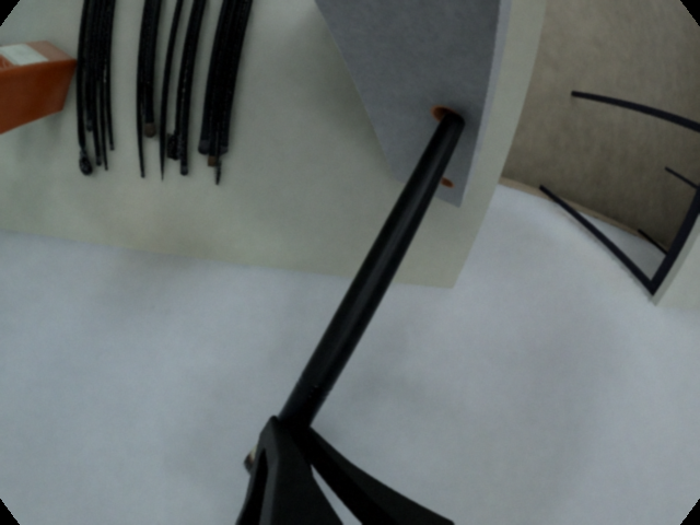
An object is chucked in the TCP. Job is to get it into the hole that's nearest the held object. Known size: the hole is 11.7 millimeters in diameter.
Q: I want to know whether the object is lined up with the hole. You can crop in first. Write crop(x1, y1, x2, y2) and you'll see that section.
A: crop(400, 60, 510, 170)
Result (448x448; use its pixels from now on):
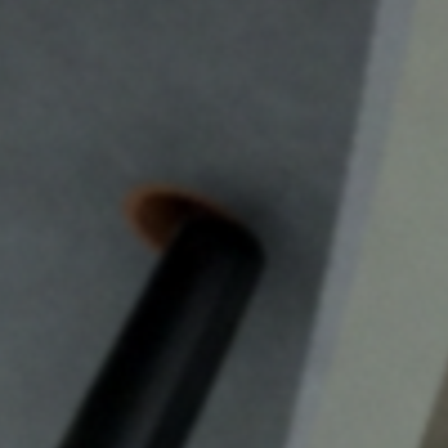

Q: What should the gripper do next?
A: Shift the object 3 mm left and 4 mm away from the camera. Then slide it straight in.
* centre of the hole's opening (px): (190, 232)
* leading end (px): (225, 238)
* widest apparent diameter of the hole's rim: 121 px
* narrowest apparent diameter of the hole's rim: 60 px
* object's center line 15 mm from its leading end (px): (165, 361)
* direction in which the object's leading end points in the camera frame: [0.47, -0.88, -0.05]
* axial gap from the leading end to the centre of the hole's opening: 1 mm
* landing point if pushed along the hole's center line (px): (229, 230)
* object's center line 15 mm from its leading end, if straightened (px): (167, 361)
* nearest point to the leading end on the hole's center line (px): (186, 239)
